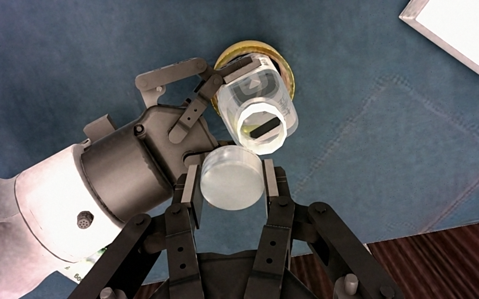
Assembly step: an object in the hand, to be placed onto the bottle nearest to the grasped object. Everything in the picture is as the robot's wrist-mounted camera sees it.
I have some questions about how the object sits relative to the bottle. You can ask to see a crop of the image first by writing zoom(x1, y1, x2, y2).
zoom(130, 70, 310, 250)
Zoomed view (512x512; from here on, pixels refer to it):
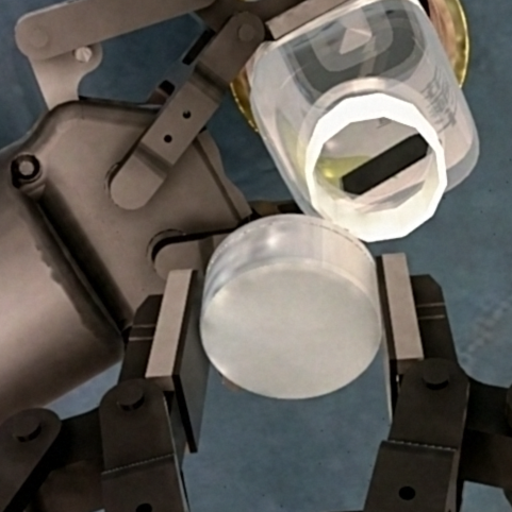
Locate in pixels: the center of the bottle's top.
(376, 178)
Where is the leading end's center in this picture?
(292, 285)
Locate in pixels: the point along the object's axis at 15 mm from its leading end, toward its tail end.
(291, 326)
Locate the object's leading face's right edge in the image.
(378, 280)
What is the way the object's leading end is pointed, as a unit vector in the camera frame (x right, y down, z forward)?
[0.00, -0.55, 0.83]
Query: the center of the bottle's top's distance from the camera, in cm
22.0 cm
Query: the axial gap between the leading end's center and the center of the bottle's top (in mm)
20.3 mm
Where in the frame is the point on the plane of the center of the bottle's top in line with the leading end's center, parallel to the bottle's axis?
(293, 247)
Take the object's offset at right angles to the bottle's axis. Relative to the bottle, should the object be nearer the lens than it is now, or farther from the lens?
Nearer
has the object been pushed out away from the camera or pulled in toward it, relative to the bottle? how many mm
pushed out away from the camera, 17.5 mm
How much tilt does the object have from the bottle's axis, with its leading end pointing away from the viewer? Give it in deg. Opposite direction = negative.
-9
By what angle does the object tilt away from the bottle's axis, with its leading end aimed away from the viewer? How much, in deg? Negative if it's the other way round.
-9
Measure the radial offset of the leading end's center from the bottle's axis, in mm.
28.2 mm
